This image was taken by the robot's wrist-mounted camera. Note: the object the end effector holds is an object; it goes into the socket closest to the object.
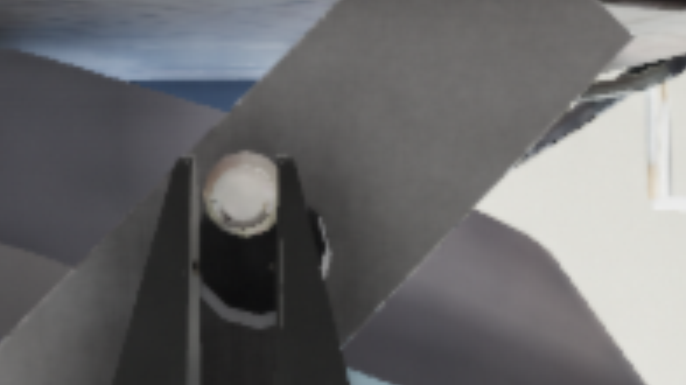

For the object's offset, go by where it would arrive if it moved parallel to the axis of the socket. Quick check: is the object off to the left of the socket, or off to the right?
It's off to the left.

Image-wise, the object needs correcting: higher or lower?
Lower

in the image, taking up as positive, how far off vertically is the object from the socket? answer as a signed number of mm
+5.8 mm
